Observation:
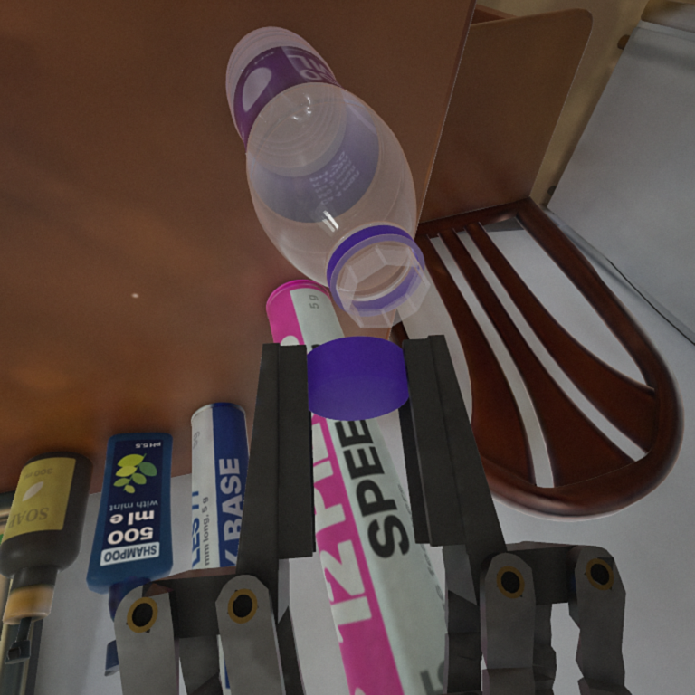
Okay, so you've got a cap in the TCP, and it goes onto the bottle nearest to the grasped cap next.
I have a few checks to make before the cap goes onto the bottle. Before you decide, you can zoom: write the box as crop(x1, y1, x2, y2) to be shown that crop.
crop(240, 190, 520, 470)
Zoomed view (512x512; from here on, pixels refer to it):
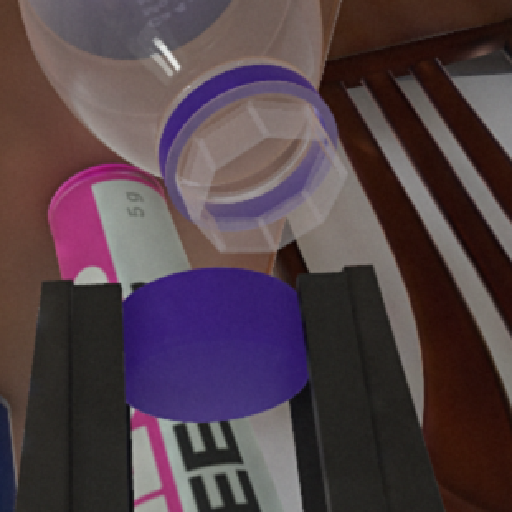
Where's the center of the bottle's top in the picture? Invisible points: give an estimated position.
[270, 196]
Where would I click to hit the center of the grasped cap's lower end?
[208, 322]
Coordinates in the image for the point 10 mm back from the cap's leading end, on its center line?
[213, 375]
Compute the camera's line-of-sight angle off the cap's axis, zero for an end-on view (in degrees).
59.3°
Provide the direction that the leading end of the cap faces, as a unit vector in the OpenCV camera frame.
[-0.07, -0.83, 0.55]
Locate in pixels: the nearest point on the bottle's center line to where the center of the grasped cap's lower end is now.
[293, 238]
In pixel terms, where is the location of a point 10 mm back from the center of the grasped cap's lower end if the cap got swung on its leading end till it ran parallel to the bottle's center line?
[226, 369]
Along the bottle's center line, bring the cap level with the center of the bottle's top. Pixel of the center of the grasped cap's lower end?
[192, 279]
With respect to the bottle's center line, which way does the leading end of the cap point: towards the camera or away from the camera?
Towards
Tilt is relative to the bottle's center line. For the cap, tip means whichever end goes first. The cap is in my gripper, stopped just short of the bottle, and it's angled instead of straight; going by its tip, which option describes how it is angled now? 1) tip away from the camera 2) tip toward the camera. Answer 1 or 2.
2
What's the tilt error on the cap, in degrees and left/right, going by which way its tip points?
13.5° right
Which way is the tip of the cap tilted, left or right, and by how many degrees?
Right, 13.5 degrees
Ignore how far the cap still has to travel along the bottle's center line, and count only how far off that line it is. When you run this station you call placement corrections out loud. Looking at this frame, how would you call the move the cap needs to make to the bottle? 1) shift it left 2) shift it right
2
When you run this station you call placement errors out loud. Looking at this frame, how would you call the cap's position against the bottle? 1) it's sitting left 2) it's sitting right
1
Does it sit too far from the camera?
Yes.
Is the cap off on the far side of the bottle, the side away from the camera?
Yes
